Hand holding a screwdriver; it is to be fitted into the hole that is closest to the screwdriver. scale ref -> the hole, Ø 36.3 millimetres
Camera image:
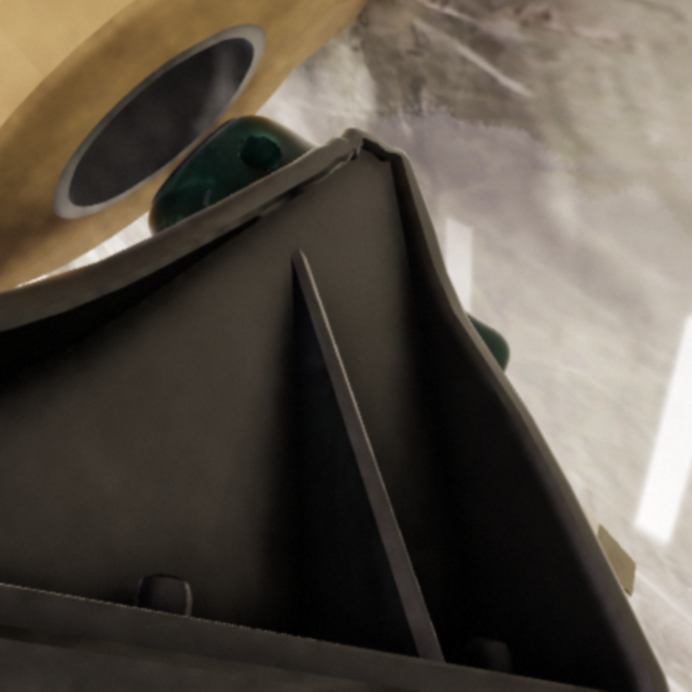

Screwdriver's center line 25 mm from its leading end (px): [295, 259]
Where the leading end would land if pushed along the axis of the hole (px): [180, 147]
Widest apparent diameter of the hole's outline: 240 px
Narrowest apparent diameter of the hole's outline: 72 px
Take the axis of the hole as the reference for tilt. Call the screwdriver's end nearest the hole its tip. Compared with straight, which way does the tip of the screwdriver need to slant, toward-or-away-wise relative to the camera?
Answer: Away from the camera
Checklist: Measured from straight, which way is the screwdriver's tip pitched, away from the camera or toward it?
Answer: The tip is pitched 5° toward the camera.
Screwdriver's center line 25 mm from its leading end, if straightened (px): [287, 267]
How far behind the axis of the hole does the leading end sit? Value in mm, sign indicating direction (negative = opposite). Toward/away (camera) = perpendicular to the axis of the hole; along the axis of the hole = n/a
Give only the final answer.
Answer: 16.0
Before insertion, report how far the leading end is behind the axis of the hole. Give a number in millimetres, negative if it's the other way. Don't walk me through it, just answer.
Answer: 16.0
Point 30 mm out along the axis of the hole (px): [297, 272]
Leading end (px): [190, 159]
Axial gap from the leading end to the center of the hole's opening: 2.8 mm
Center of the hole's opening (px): [165, 125]
